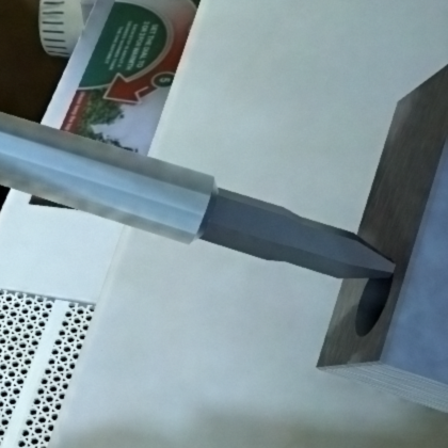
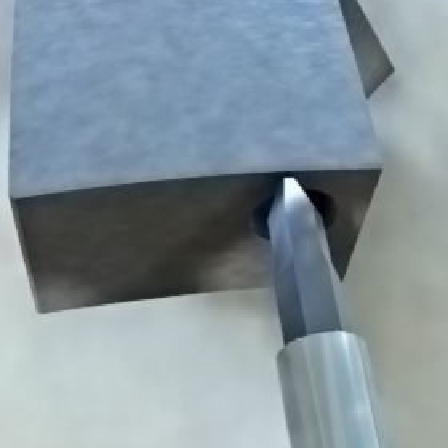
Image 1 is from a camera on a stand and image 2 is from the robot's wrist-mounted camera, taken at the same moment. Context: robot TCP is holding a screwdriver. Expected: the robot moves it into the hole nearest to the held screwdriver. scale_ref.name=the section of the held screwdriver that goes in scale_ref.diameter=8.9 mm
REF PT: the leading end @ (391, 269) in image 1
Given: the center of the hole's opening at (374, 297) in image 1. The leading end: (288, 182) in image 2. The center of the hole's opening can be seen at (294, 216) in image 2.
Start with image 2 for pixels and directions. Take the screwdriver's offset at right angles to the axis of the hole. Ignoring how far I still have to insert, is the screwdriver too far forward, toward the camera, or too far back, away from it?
It's too far forward.
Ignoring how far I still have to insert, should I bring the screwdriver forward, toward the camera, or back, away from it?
I should bring it back.
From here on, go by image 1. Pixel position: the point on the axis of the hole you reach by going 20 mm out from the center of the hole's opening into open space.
(207, 245)
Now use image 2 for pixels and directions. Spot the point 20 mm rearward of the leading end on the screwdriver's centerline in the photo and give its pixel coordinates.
(317, 339)
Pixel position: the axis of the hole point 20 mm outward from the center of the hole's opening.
(323, 364)
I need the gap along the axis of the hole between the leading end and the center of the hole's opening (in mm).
1.4 mm
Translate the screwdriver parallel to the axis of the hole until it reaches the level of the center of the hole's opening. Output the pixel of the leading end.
(286, 173)
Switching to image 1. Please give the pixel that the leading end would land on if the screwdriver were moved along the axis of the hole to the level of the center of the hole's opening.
(404, 273)
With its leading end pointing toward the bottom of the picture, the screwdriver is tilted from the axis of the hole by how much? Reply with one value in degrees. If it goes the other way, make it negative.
0
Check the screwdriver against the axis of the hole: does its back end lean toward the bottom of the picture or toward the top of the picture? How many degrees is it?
0°
